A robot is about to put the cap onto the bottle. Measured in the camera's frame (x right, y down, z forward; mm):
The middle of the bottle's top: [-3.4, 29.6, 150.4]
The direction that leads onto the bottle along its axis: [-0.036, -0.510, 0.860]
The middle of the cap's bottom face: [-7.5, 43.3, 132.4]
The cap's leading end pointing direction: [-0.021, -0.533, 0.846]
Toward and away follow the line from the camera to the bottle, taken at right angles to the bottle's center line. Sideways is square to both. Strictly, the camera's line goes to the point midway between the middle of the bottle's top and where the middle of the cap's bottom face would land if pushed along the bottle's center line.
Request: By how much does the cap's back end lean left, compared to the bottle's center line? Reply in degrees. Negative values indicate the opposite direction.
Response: 1

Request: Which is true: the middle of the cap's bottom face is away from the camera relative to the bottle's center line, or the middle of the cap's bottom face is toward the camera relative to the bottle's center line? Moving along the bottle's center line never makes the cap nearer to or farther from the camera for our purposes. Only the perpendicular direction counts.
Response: Away

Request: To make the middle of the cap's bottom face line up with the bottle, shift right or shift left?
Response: Right

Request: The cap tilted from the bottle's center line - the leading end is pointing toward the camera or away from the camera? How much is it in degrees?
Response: Toward, 2 deg
